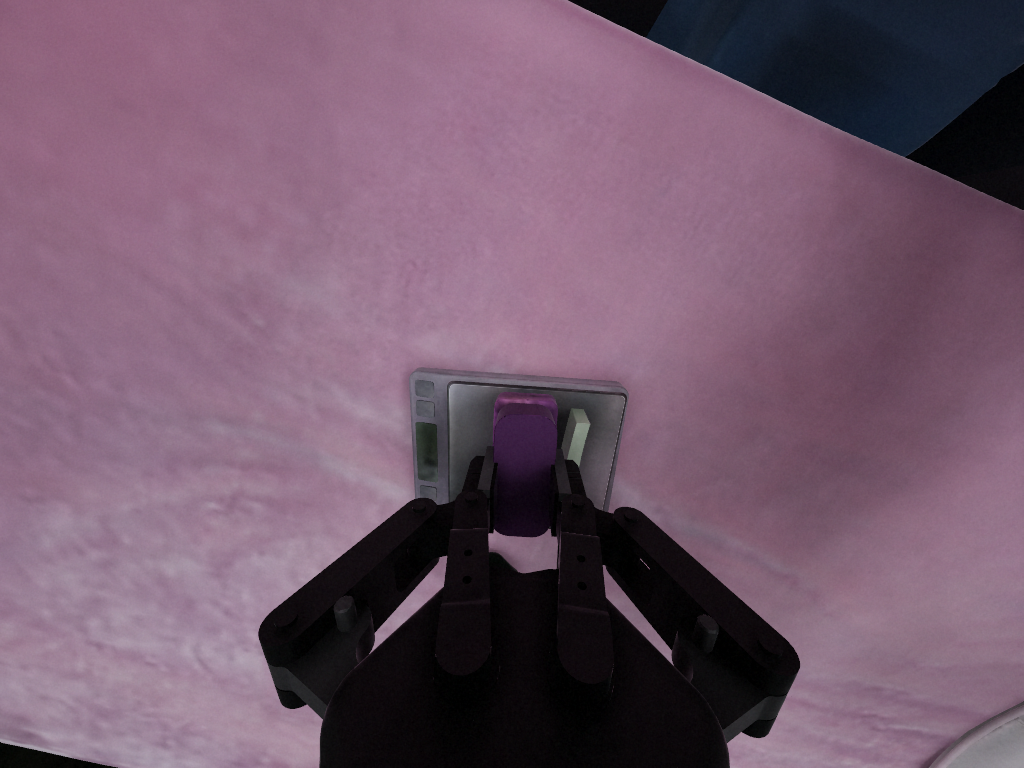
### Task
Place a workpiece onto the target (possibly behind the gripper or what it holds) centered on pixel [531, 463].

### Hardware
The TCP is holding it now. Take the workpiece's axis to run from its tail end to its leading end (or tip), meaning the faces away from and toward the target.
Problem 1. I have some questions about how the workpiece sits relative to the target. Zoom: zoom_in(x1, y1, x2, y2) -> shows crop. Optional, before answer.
zoom_in(410, 200, 810, 600)
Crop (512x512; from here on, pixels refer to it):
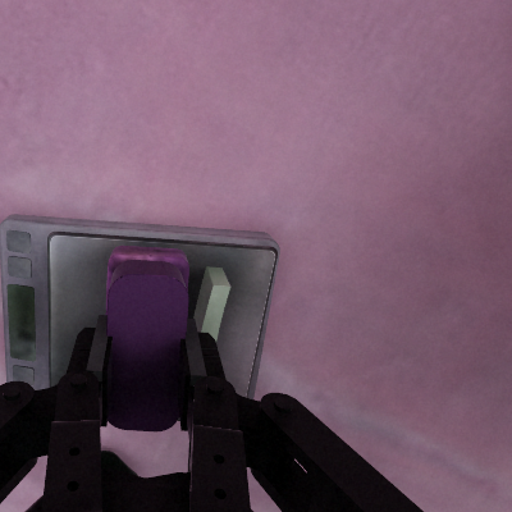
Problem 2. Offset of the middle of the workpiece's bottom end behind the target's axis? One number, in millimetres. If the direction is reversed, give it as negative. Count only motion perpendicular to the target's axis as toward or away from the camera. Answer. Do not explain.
-16.6
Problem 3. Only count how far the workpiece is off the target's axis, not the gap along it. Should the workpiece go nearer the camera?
No
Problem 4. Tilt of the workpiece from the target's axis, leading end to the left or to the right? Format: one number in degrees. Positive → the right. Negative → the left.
0
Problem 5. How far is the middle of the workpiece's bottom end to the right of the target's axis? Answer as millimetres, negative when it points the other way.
-3.9
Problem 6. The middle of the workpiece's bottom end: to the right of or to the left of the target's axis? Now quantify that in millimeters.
left, 3.9 mm
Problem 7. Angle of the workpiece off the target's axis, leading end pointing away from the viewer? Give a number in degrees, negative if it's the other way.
9
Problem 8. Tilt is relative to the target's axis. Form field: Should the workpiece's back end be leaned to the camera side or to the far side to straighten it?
The back end should be leaned 9° to the far side.
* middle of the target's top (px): (155, 337)
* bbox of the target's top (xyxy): [46, 232, 280, 426]
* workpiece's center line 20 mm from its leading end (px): (145, 333)
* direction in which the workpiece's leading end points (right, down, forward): [0.03, -0.18, 0.98]
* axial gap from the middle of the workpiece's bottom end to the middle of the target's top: 7.8 mm
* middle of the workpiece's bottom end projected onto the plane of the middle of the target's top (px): (145, 306)
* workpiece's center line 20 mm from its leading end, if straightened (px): (146, 340)
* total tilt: 9°
